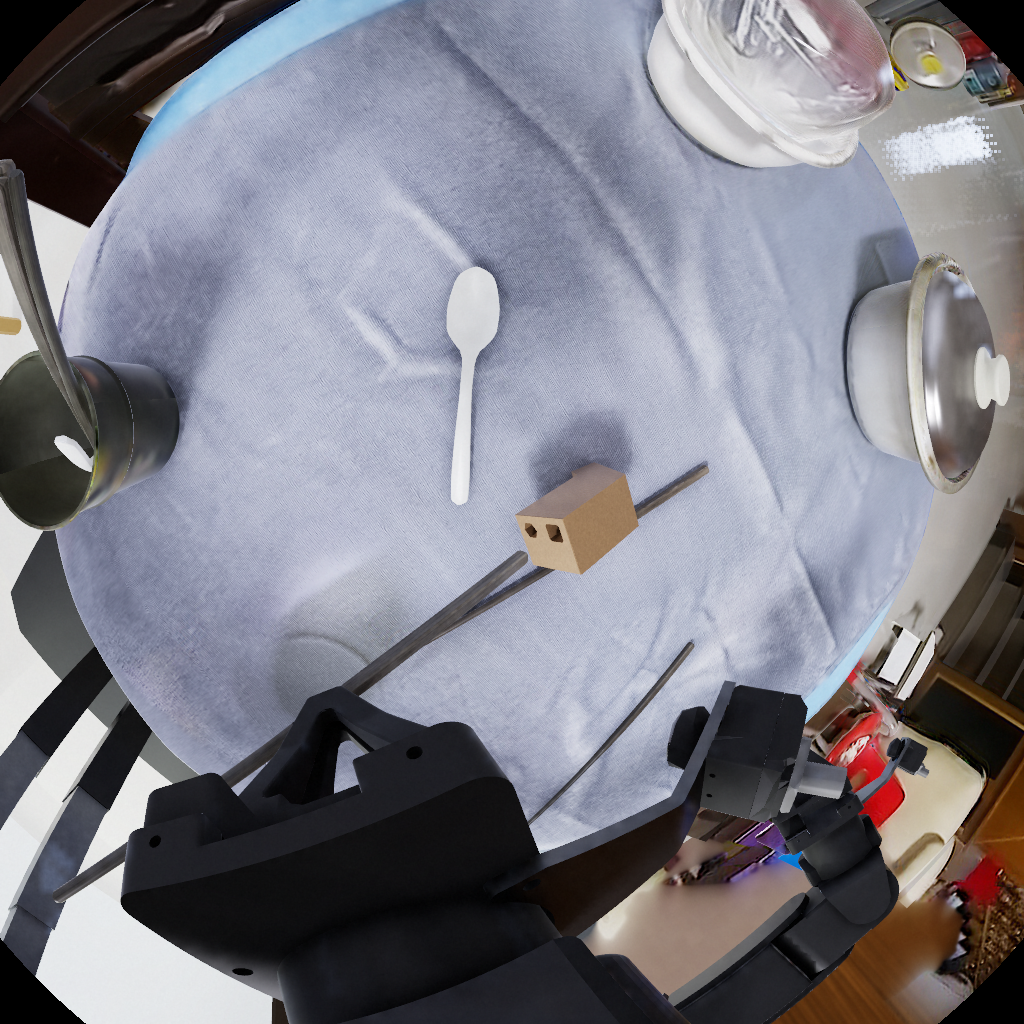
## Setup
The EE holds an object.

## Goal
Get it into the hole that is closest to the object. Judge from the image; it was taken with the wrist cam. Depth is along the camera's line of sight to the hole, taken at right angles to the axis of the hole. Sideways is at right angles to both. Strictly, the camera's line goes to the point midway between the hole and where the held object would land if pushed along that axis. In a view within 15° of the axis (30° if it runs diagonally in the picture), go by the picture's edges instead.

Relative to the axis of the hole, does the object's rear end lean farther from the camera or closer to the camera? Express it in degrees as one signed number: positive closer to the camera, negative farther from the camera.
12
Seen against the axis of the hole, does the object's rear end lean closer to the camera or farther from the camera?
closer
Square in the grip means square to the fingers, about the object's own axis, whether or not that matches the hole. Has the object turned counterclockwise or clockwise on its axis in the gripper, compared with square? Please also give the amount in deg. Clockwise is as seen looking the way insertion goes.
Unclear from this view: somewhere between 41° clockwise and 5° clockwise. A closer look or another angle would help.
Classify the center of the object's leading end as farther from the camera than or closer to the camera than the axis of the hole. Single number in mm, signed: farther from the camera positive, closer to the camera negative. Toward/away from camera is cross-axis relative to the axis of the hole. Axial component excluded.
-6.6
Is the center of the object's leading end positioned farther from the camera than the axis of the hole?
no
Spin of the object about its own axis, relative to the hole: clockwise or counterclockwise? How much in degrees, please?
Can't tell exactly from this view: probably between 22° clockwise and 15° counterclockwise. A closer look or another angle would help.
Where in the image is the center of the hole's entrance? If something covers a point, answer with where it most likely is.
[554, 533]
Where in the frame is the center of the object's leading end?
[524, 555]
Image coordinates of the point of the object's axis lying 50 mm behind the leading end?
[456, 608]
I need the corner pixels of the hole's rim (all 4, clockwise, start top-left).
[544, 523], [558, 525], [564, 543], [550, 541]
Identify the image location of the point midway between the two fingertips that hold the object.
[329, 701]
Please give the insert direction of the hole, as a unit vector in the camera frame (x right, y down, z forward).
[0.72, -0.45, 0.53]
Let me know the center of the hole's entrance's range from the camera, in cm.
24.8 cm
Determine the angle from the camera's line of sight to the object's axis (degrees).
47°
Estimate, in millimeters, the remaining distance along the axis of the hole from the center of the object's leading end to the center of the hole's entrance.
26.9 mm
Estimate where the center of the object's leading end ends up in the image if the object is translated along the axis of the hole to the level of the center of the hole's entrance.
[560, 529]
